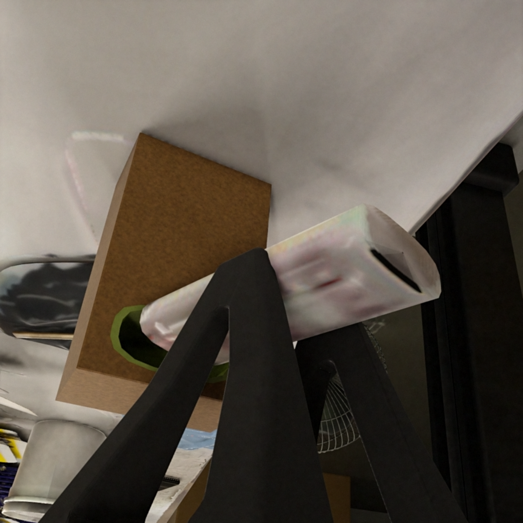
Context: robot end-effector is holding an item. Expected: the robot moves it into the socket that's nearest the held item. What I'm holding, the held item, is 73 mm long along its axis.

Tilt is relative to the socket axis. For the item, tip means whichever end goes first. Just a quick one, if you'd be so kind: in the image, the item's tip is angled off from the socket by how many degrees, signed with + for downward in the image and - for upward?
-2°
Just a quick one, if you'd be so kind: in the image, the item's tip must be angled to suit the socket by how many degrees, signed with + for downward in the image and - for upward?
+2°
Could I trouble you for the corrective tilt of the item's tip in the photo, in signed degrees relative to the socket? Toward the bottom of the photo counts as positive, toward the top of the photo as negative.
+2°
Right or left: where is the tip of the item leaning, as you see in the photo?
left
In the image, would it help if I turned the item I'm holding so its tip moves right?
Yes
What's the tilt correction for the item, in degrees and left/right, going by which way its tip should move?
18° right
